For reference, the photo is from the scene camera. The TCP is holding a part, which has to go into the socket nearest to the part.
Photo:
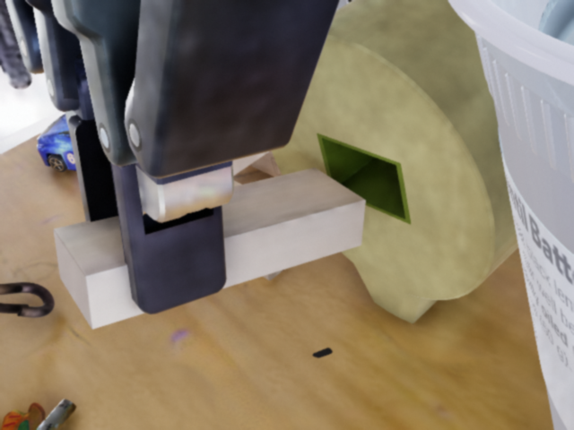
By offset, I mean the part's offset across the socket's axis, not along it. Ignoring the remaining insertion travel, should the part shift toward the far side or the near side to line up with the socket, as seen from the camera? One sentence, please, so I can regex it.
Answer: It should shift toward the near side.
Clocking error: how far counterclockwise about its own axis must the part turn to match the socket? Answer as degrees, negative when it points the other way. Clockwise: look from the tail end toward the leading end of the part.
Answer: 2
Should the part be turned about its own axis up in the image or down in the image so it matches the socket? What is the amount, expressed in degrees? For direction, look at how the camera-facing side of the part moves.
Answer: Up, 2°
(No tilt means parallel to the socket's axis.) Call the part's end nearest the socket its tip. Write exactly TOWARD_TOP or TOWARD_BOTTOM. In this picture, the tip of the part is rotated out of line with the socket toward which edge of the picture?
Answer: TOWARD_BOTTOM
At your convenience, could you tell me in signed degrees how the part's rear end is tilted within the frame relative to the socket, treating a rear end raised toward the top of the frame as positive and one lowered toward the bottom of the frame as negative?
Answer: +19°
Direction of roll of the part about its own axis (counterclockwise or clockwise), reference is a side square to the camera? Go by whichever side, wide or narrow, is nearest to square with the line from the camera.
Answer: Clockwise
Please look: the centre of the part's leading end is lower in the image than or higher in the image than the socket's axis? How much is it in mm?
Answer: Lower, 1.8 mm
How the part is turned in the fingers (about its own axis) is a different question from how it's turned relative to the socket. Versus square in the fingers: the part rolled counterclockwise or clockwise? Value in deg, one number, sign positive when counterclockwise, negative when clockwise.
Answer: -2
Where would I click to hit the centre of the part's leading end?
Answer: (337, 205)
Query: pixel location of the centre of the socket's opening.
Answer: (362, 177)
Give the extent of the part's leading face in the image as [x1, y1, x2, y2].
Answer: [312, 166, 366, 245]
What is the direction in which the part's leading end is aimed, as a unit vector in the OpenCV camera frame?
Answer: [0.84, -0.23, 0.49]
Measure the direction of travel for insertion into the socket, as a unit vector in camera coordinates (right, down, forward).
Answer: [0.72, -0.55, 0.42]
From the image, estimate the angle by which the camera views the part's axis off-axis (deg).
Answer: 57°
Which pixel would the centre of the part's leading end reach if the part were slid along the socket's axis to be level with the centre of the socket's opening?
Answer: (363, 184)
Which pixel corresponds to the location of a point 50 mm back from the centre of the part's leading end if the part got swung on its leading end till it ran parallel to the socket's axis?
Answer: (201, 312)
